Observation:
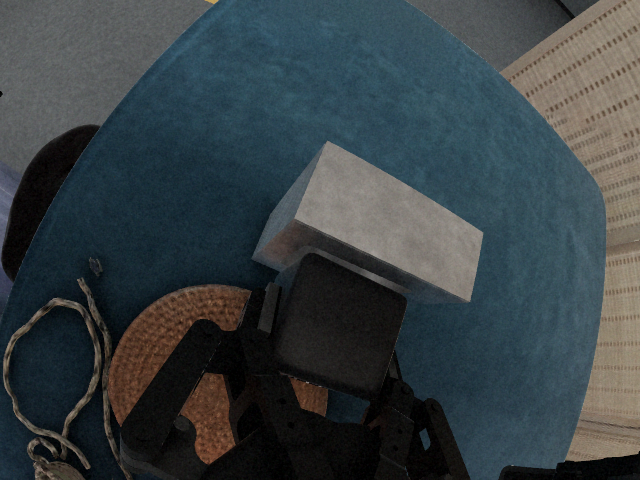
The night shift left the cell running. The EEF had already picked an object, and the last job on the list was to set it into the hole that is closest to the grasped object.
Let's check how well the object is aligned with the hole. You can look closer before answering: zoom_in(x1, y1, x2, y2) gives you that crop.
zoom_in(210, 200, 460, 450)
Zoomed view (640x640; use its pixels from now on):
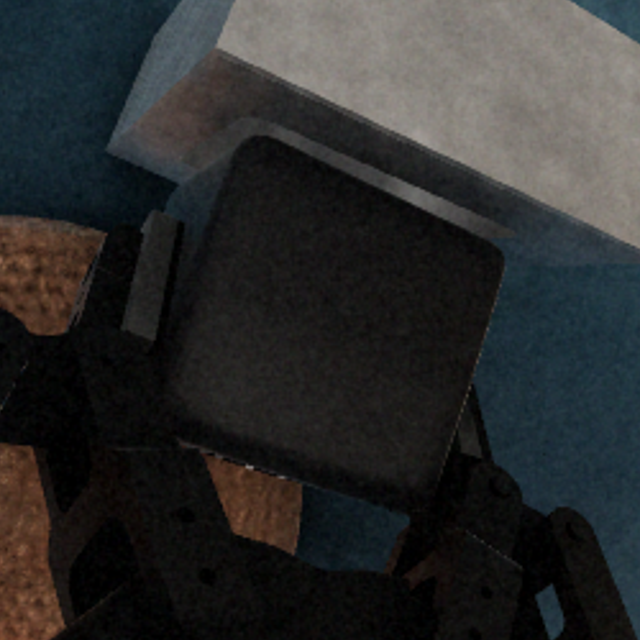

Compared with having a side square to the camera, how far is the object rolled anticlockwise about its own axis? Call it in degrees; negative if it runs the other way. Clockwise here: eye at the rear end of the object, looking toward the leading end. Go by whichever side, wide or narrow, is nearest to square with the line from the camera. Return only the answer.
-20

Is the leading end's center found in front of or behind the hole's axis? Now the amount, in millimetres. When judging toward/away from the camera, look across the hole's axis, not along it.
Hard to tell from this view: somewhere between 2 mm in front and 10 mm behind. A closer look or another angle would help.

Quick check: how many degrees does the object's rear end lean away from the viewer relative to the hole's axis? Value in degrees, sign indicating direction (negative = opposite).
-4

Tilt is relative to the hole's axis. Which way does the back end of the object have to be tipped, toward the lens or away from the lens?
Away from the lens
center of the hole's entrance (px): (326, 193)
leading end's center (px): (324, 207)
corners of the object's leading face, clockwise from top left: (174, 179), (259, 123), (509, 237), (365, 260)
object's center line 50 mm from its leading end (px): (248, 429)
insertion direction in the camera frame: [0.34, -0.90, 0.29]
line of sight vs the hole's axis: 78°
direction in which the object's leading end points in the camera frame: [0.32, -0.88, 0.36]
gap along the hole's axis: 3 mm
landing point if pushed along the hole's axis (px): (328, 194)
